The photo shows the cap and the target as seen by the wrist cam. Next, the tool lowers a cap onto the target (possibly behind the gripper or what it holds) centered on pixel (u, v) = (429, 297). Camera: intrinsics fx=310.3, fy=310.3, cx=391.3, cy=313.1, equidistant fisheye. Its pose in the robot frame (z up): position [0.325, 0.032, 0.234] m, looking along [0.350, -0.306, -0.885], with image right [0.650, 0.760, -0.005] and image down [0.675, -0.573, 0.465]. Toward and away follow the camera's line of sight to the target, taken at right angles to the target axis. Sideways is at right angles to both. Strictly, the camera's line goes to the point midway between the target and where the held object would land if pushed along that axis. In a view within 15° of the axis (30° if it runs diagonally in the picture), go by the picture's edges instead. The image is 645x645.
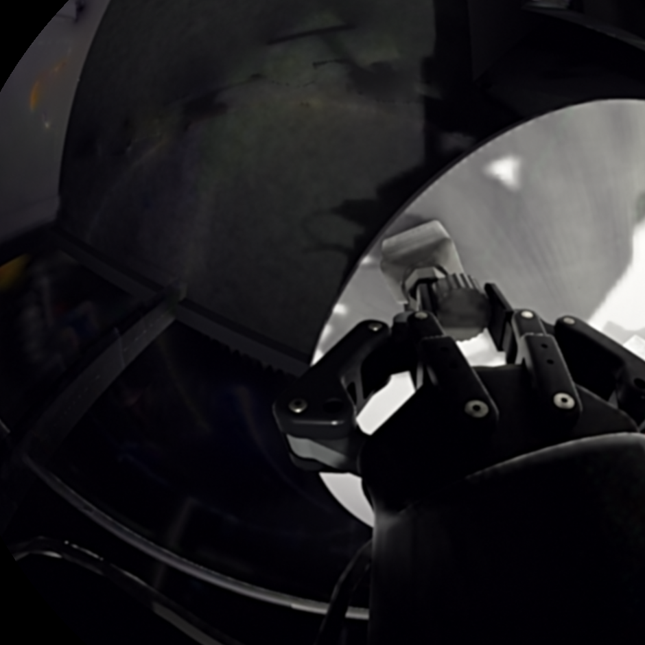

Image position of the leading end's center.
(455, 300)
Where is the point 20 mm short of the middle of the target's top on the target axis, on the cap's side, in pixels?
(433, 314)
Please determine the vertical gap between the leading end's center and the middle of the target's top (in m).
0.009 m
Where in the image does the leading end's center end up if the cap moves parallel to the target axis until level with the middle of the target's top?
(453, 293)
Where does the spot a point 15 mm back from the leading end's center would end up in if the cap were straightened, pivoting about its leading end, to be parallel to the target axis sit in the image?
(460, 312)
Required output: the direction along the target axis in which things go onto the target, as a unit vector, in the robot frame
[0.00, 0.00, -1.00]
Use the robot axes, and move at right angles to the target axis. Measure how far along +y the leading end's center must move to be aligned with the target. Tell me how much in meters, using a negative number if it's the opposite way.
-0.012
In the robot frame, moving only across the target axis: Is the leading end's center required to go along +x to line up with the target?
no
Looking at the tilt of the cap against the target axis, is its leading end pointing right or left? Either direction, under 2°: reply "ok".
ok
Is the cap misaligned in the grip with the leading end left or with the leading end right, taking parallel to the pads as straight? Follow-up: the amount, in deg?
left, 1°
